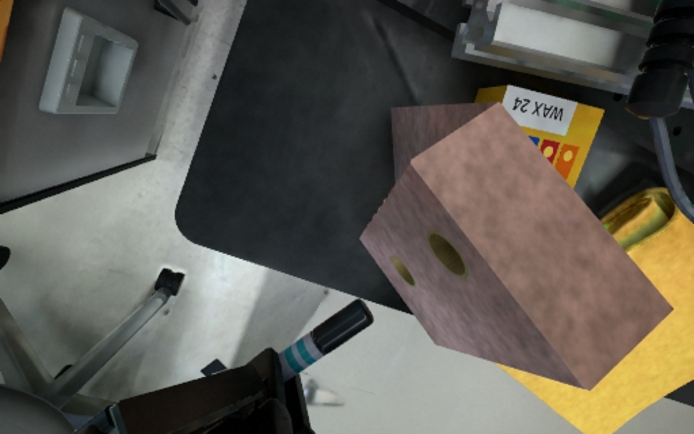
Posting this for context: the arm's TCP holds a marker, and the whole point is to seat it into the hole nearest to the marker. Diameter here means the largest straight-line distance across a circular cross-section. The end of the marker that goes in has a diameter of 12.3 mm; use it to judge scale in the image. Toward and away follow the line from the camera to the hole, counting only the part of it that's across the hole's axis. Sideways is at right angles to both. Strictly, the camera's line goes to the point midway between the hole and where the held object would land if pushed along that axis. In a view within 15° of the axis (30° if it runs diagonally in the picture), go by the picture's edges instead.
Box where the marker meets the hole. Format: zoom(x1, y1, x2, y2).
zoom(280, 230, 440, 390)
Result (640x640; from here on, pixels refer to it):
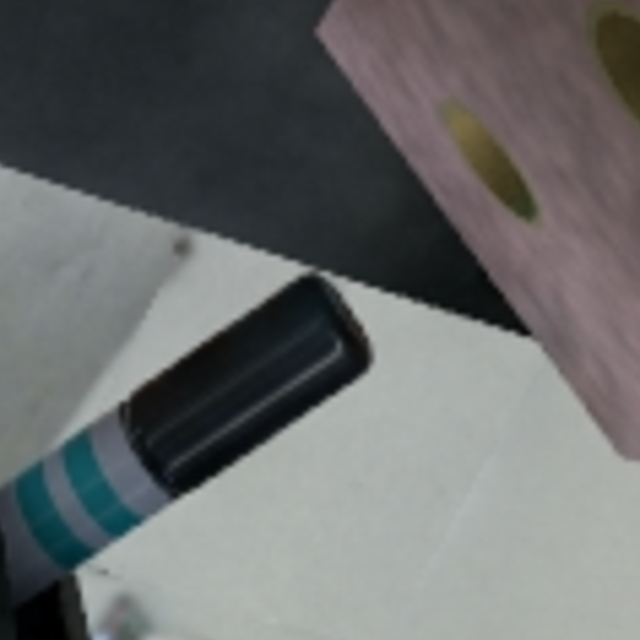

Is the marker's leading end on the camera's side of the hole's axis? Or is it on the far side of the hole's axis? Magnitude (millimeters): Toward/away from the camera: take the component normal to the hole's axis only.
Can't tell exactly from this view: probably between 4.0 mm to the camera's side and 6.0 mm to the far side. A closer look or another angle would help.

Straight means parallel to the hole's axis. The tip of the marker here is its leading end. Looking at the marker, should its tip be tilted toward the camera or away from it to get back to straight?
away

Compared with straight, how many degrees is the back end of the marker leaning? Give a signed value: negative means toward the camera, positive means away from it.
+16°

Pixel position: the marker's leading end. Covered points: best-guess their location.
[347, 314]

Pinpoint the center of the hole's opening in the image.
[491, 164]

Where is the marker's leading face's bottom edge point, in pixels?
[379, 363]

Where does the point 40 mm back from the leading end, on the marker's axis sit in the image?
[47, 519]

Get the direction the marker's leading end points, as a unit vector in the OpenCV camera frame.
[0.82, -0.58, -0.06]

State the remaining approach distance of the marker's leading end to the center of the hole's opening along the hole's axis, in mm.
22.0 mm

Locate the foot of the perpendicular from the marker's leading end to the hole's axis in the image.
[330, 283]

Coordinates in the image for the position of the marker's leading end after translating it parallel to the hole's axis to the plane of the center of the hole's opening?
[505, 195]
